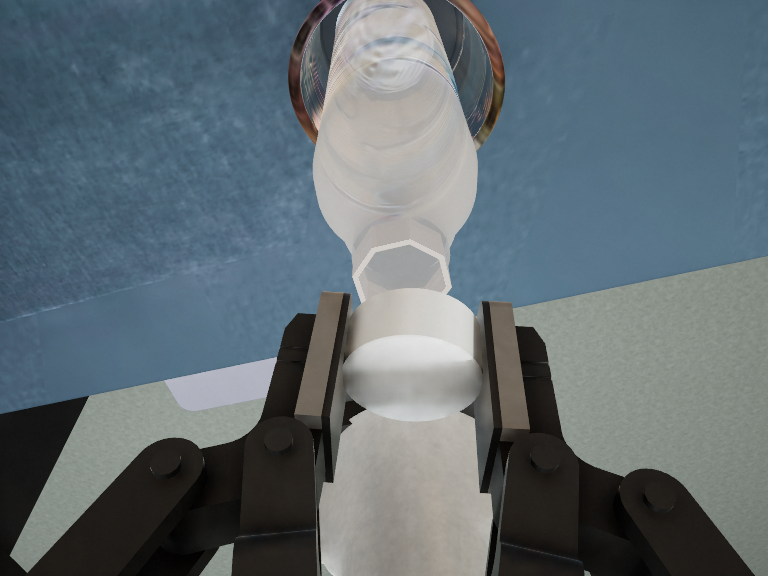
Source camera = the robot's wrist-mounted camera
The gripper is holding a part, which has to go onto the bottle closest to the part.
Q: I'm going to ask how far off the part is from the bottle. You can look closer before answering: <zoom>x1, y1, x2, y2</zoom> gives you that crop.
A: <zoom>290, 160, 520, 390</zoom>
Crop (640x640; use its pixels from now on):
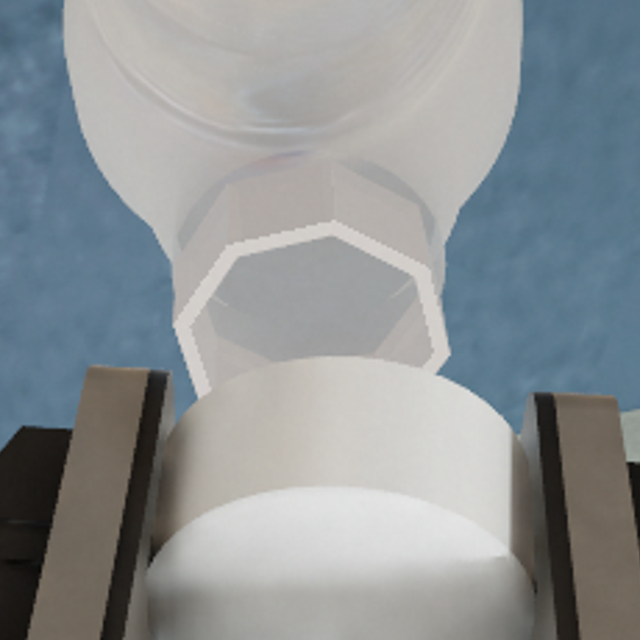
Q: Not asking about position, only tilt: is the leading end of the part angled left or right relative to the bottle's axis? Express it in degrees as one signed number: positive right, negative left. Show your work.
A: Leading end at (344, 486)
10 mm back along its center line: (339, 583)
If it were straight, that would be at (350, 568)
The difference has a component of 12.1 px left
At about 12.85 px/mm, that's 12.1 / 12.85 = 0.9 mm
Its rear end leans asin(0.9 / 10) = 5° that way, so its leading end points right
Final answer: 5
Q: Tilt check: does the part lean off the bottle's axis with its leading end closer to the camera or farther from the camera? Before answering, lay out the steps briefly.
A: If it were straight, the part would be seen about 39° from end-on
It's seen about 49° from end-on
Its rear end leans 49 - 39 = 10° farther from the camera, so its leading end points closer to the camera
Final answer: closer
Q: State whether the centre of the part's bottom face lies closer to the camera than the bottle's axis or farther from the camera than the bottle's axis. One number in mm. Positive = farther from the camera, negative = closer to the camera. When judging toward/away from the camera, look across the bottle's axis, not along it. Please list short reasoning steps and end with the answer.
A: Leading end at (344, 486), bottle at (312, 340)
Gap along the axis ≈ 18.7 mm
Pushed straight on, it lands at (333, 355)
Its miss has a component of 16.9 px farther from the camera
Scale that way ≈ 9.09 px/mm
Offset = 16.9 / 9.09 = 1.9 mm
Final answer: 1.9
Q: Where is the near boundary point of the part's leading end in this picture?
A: (331, 356)
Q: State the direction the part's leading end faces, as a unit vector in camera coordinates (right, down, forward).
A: [0.07, -0.71, 0.70]
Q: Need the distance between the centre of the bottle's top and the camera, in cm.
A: 16.4 cm
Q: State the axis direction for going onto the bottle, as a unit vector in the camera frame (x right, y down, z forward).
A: [-0.01, -0.57, 0.82]
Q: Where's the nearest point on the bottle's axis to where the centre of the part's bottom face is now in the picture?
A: (321, 470)
